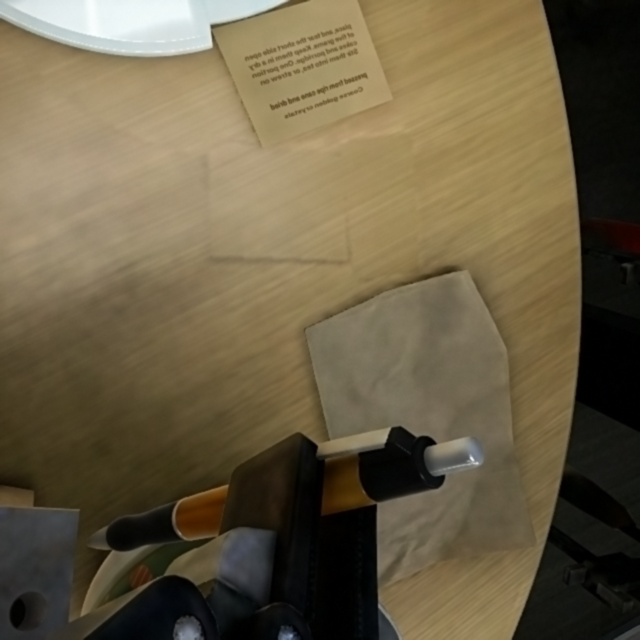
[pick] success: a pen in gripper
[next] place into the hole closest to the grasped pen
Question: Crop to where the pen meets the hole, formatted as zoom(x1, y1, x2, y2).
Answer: zoom(0, 410, 230, 640)
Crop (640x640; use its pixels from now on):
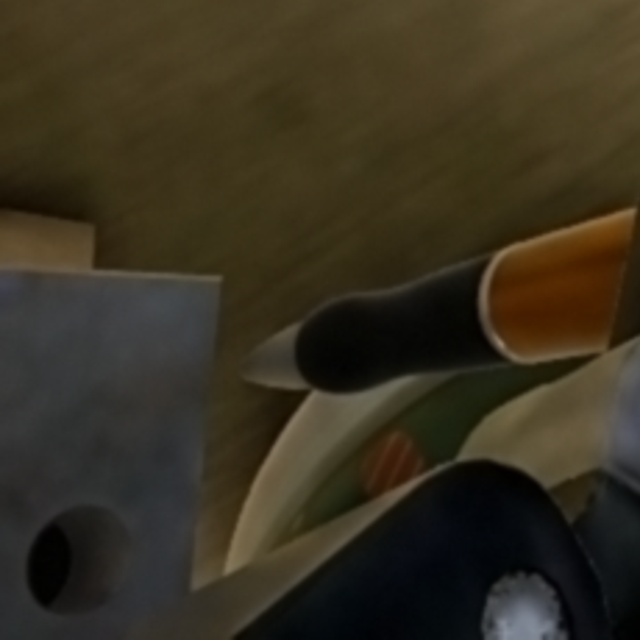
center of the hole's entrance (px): (80, 559)
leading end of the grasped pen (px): (248, 368)
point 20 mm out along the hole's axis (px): (155, 549)
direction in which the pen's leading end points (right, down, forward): [-0.74, 0.34, 0.59]
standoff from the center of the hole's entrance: 1.0 mm
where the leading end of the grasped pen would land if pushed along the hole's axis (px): (245, 369)
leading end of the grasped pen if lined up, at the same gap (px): (83, 559)

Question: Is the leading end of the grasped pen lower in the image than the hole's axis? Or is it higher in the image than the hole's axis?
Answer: higher

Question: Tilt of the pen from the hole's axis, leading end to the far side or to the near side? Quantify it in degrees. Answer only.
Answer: 4.9 degrees to the near side

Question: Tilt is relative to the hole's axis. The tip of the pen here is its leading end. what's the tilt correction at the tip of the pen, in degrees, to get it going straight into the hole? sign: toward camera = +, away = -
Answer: -4.9°

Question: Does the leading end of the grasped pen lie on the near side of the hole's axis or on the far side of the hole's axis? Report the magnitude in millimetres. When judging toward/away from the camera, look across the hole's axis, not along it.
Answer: 19.0 mm to the far side

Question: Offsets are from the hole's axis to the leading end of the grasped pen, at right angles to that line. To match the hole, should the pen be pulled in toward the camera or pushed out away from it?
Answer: Pulled in
